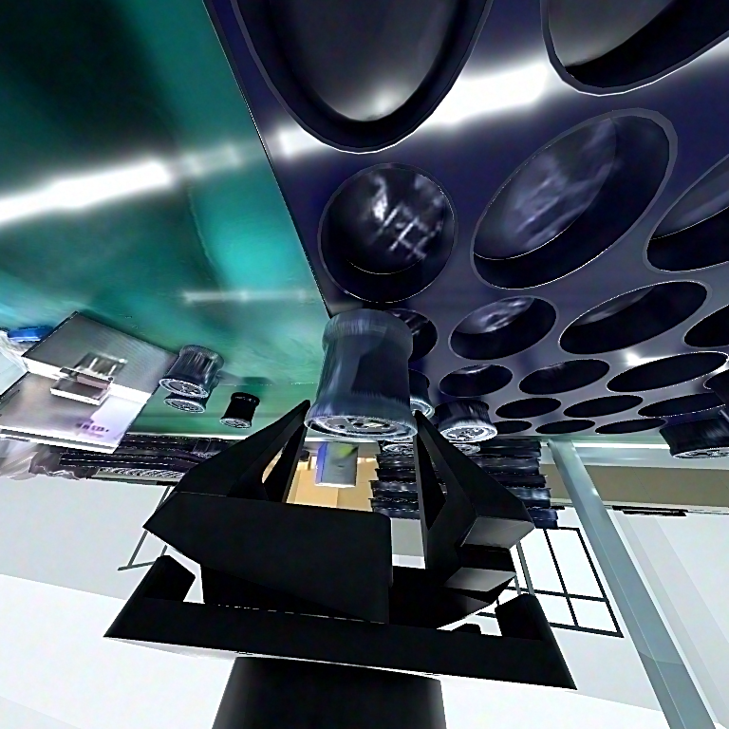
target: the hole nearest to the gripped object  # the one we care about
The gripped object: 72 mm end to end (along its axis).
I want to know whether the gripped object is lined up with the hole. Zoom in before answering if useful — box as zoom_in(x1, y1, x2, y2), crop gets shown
zoom_in(270, 210, 500, 440)
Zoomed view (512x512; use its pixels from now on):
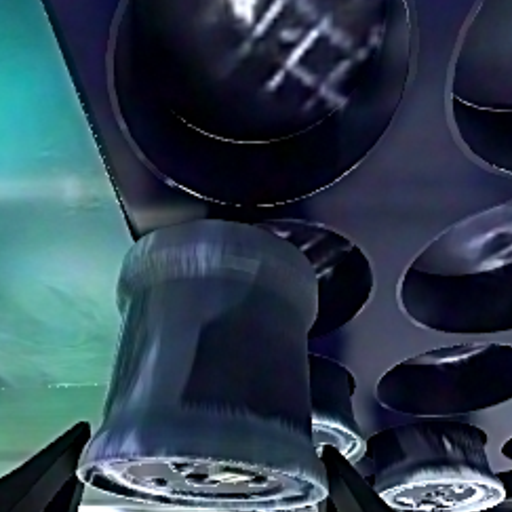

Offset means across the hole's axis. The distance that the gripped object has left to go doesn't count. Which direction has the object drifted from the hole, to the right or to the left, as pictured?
It has drifted to the left.

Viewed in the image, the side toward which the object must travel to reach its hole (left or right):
Right

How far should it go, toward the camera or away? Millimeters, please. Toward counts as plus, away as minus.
-12.6 mm

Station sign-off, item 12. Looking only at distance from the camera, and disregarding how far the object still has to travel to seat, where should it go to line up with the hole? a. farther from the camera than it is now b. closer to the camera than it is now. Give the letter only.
a

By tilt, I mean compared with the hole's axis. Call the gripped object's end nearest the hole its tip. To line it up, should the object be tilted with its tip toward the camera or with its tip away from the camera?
Tilt it 6° with its tip away from the camera.

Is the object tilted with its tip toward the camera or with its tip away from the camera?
It's tilted 6° with its tip toward the camera.

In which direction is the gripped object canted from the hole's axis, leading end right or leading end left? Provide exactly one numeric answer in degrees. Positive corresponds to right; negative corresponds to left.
+1
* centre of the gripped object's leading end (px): (217, 286)
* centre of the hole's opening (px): (274, 292)
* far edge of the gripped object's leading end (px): (221, 333)
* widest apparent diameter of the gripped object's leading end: 197 px
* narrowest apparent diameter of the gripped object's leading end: 115 px
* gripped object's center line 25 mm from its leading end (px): (212, 347)
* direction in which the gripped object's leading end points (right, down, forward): [0.07, -0.88, 0.47]
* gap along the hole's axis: 8.3 mm
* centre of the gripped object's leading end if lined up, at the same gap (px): (275, 308)
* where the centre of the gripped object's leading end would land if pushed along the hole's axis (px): (218, 269)
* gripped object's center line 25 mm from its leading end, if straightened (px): (214, 342)
